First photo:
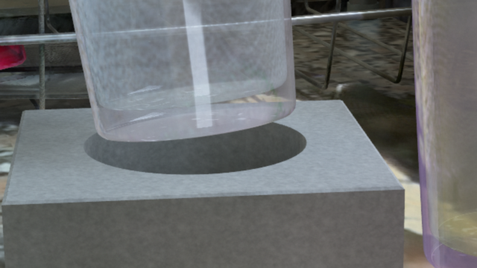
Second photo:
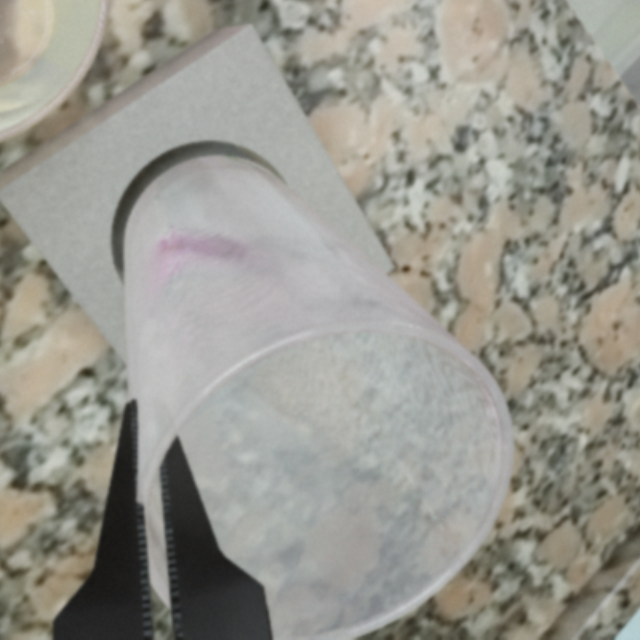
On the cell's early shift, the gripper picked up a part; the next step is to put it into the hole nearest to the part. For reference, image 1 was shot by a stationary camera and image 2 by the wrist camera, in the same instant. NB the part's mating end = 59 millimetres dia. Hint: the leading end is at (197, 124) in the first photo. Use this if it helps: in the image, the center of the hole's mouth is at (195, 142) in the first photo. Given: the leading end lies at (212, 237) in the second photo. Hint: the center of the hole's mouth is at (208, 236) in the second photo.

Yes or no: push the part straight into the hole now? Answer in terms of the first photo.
No. Tilt the part's back end 6 deg to the right and 7 deg toward the viewer, pivoting on its leading end. Then guide it straight in.
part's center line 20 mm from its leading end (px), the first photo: (187, 52)
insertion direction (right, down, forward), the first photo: [0.01, 0.97, 0.26]
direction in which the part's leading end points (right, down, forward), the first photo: [0.12, 0.98, 0.14]
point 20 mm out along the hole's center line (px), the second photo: (224, 252)
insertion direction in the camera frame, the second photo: [-0.28, -0.16, 0.95]
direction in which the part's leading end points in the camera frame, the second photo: [-0.23, -0.31, 0.92]
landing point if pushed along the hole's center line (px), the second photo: (209, 233)
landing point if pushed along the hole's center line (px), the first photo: (197, 143)
